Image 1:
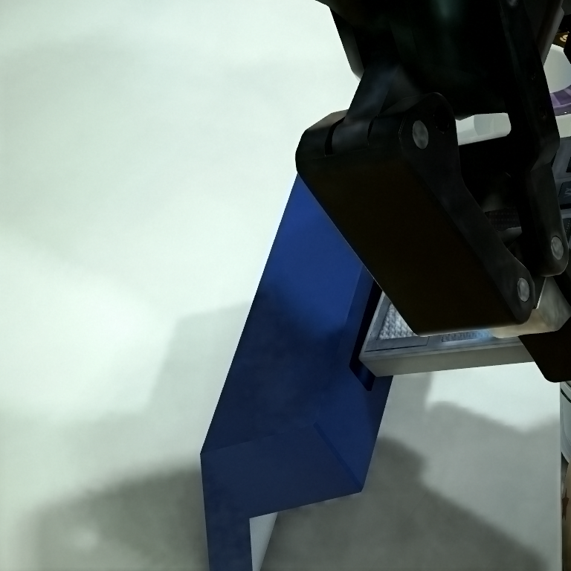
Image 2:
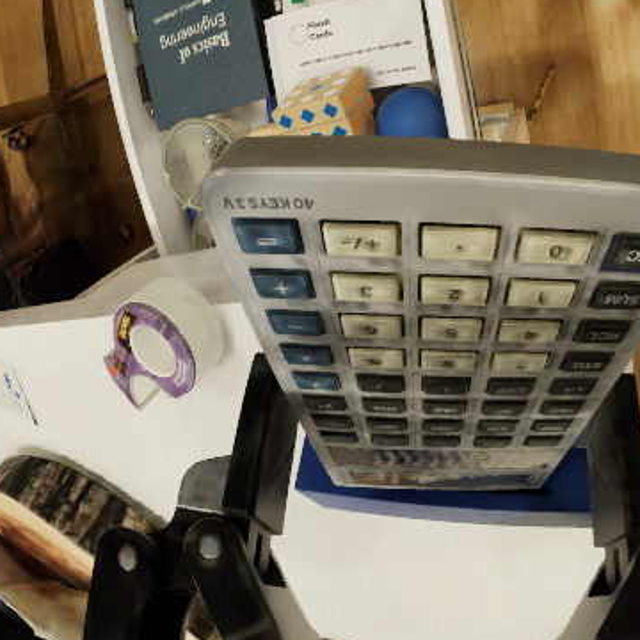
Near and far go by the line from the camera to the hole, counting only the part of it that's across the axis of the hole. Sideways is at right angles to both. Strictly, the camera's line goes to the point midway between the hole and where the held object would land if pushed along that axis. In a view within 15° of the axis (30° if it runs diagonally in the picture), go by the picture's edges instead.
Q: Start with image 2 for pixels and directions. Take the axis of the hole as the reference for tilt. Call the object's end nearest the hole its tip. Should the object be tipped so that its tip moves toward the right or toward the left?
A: Its tip should move toward the right.
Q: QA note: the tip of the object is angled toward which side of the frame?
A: Left
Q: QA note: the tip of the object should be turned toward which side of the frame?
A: Right
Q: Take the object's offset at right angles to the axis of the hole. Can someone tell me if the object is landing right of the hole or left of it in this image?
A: It's landing left of it.
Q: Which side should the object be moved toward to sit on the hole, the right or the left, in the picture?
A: right
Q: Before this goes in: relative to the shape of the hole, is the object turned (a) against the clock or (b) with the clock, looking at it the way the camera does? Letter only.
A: a
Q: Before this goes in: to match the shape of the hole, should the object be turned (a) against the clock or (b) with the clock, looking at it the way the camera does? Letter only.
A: b
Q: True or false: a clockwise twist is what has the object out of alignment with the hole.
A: False
